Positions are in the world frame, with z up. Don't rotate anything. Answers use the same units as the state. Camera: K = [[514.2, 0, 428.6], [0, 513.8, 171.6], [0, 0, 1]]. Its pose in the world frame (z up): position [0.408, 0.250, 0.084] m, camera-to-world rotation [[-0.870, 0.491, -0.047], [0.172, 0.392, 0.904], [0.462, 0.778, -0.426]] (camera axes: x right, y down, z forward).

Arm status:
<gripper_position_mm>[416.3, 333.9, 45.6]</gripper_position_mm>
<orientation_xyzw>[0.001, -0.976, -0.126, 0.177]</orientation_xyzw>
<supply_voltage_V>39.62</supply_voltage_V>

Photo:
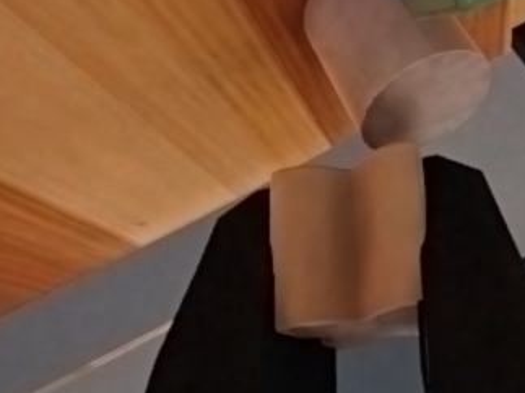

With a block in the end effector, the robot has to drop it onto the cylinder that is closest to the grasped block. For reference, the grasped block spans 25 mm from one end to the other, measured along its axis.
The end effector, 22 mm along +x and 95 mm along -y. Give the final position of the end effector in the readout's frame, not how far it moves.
[438.3, 238.9, 45.6]
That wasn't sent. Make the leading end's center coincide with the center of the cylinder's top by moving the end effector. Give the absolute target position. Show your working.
Now at [416.3, 333.9, 45.6]
Move by [-17.7, 5.0, -10.7]
x: 416.3 - 17.7 = 398.6
y: 333.9 + 5.0 = 338.9
z: 45.6 - 10.7 = 34.9
=> [398.6, 338.9, 34.9]
